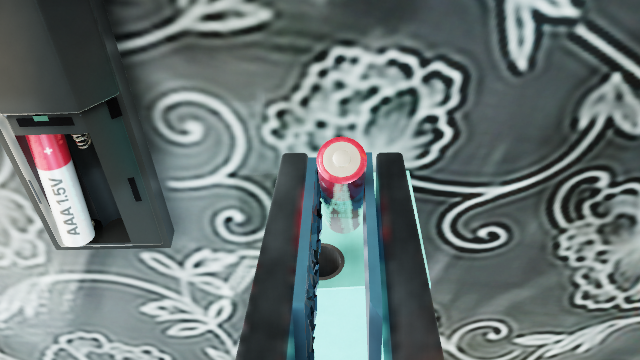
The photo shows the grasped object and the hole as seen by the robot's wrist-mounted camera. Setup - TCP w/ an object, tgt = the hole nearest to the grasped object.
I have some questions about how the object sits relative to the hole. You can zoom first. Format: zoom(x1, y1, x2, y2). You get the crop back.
zoom(200, 50, 490, 340)
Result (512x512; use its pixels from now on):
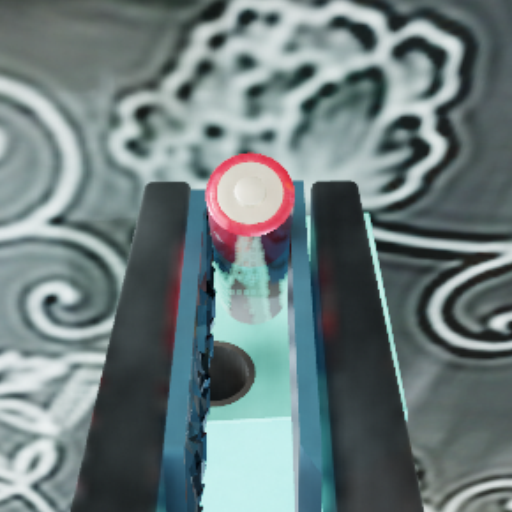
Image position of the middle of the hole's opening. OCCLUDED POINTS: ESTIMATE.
[213, 373]
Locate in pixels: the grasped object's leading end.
[253, 292]
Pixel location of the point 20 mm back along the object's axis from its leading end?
[251, 252]
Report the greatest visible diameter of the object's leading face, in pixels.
69 px
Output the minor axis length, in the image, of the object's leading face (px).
66 px
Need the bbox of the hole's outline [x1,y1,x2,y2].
[179, 346, 248, 401]
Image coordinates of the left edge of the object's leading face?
[218, 293]
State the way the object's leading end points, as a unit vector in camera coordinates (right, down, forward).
[0.04, 0.31, 0.95]
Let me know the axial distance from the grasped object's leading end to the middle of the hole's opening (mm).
20.1 mm
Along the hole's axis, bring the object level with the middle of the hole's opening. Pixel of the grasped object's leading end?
[254, 375]
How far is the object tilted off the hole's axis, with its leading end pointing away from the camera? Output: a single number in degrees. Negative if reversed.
27
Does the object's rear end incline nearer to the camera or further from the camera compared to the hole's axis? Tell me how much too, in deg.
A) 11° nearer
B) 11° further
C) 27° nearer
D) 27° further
C
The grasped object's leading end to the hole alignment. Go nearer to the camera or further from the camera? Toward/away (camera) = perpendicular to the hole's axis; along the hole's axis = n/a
further
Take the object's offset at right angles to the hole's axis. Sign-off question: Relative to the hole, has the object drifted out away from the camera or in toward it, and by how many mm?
In toward the camera, 0.7 mm
